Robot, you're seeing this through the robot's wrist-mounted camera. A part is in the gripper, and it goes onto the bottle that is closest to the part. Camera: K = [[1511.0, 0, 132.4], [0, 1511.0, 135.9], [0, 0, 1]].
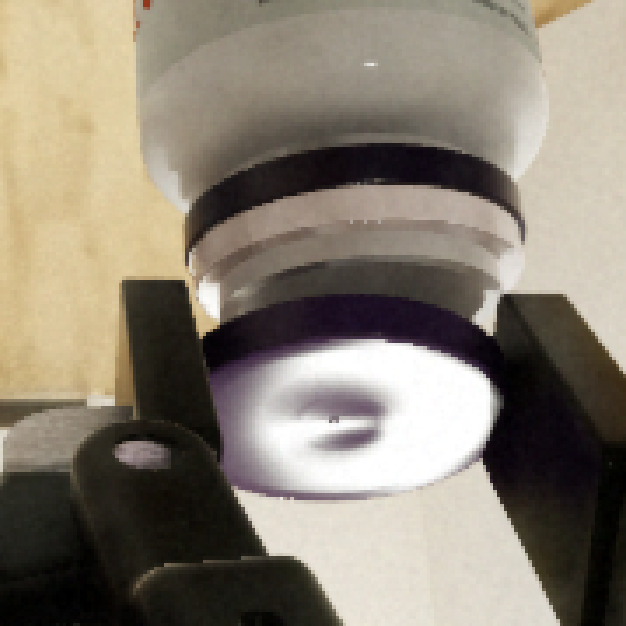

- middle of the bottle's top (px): (360, 311)
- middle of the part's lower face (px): (336, 387)
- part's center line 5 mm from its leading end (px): (340, 427)
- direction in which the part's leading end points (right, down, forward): [0.00, -0.77, 0.64]
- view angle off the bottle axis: 69.2 degrees
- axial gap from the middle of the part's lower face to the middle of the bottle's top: 8.0 mm
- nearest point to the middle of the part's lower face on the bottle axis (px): (367, 378)
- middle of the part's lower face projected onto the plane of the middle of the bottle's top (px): (330, 321)
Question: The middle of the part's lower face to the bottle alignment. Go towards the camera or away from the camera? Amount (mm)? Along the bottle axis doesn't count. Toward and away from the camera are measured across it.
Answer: towards, 2.2 mm
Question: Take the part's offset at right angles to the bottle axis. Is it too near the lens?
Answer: No
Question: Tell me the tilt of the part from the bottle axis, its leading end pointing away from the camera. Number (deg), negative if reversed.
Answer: +12.1
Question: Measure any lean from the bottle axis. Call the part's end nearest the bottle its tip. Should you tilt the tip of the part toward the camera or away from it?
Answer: toward
